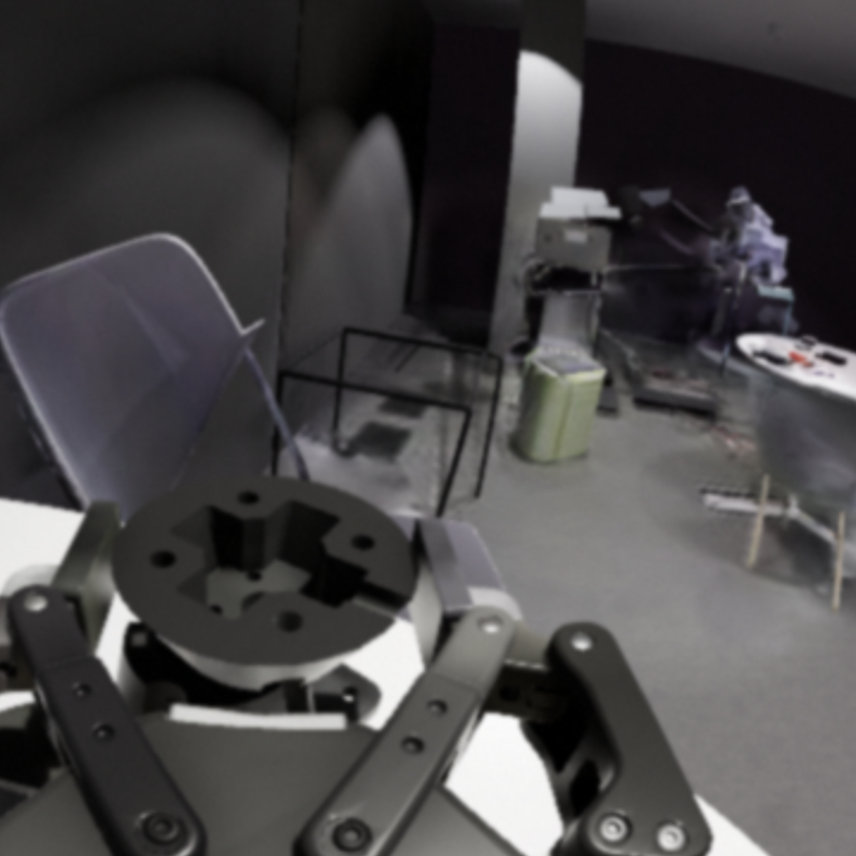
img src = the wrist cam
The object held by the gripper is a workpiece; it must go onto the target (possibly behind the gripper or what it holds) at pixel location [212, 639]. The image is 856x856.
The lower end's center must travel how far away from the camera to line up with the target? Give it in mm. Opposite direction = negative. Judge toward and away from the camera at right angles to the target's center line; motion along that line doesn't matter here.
-2.5
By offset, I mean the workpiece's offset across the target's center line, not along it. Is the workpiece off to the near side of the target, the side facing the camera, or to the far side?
far
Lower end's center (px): (261, 624)
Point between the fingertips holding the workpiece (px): (266, 523)
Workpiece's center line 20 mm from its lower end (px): (264, 566)
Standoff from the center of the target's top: 4.1 mm
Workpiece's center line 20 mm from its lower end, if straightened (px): (265, 565)
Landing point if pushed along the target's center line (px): (261, 635)
